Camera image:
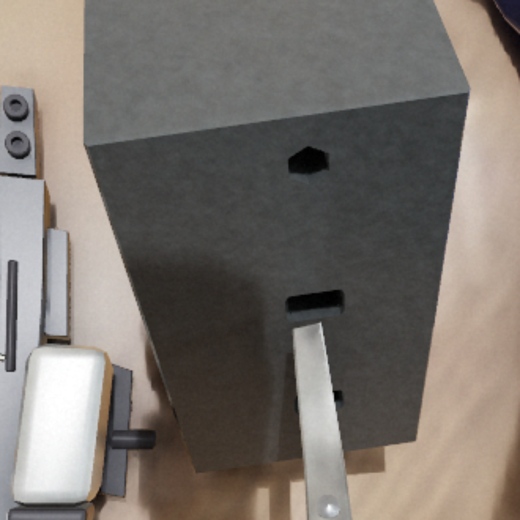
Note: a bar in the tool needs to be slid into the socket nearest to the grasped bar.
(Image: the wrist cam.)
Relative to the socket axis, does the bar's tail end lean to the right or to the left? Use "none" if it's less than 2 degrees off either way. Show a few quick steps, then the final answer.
Leading end at (306, 326)
30 mm back along its center line: (323, 494)
If it were straight, that would be at (336, 481)
The difference has a component of 15.6 px to the left
At about 6.68 px/mm, that's 15.6 / 6.68 = 2.3 mm
Its tail end leans asin(2.3 / 30) = 4° that way, so its leading end points to the right
Answer: Left
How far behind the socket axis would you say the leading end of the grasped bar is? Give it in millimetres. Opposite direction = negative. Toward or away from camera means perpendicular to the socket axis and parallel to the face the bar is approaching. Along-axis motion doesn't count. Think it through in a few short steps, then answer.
Leading end at (306, 326), socket at (315, 306)
Gap along the axis ≈ 3.9 mm
Pushed straight in, it lands at (303, 309)
Its miss has a component of 0.6 px away from the viewer
Scale that way ≈ 3.92 px/mm
Offset = 0.6 / 3.92 = 0.2 mm
Answer: 0.2
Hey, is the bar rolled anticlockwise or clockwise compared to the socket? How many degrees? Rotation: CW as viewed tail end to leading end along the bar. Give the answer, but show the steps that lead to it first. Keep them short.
Across its leading end, its midline runs from (292, 327) to (321, 324)
Matched to the socket, that would run from (292, 327) to (321, 325)
So it's rolled about 2° anticlockwise
Answer: 2 degrees anticlockwise
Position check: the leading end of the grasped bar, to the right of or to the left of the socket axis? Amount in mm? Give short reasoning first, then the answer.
Leading end at (306, 326), socket at (315, 306)
Gap along the axis ≈ 3.9 mm
Pushed straight in, it lands at (303, 309)
Its miss has a component of 11.8 px to the left
Scale that way ≈ 5.9 px/mm
Offset = 11.8 / 5.9 = 2.0 mm
Answer: 2.0 mm left
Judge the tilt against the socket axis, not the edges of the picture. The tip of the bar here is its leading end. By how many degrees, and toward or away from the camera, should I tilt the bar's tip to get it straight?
8 degrees, away from the camera.
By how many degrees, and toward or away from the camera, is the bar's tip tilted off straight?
8 degrees, toward the camera.
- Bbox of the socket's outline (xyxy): [284, 288, 344, 322]
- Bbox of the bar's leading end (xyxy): [291, 320, 321, 331]
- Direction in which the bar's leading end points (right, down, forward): [-0.07, -0.91, 0.40]
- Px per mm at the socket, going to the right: 5.9
